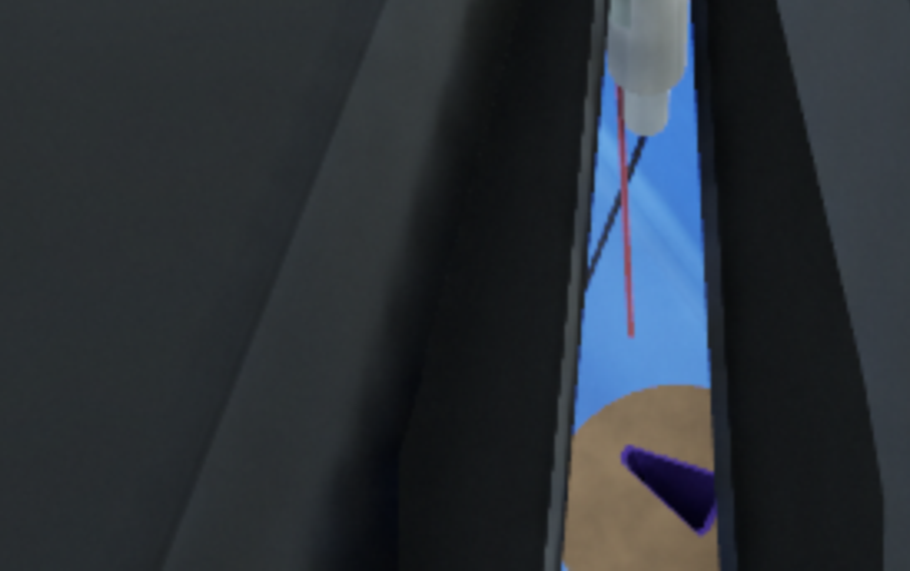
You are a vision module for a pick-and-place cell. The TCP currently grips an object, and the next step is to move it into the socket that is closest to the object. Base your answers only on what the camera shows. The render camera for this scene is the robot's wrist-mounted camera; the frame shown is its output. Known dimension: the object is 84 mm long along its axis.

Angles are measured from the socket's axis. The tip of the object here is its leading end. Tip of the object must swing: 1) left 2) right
2
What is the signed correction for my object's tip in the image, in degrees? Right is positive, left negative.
11°
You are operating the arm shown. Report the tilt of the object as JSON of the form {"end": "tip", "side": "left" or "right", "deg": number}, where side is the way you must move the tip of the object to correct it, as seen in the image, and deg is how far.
{"end": "tip", "side": "right", "deg": 11}
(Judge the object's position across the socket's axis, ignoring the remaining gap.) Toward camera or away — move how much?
6.9 mm toward the camera.
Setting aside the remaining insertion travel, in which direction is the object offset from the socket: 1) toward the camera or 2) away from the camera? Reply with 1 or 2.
2
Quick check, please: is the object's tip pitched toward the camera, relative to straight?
No
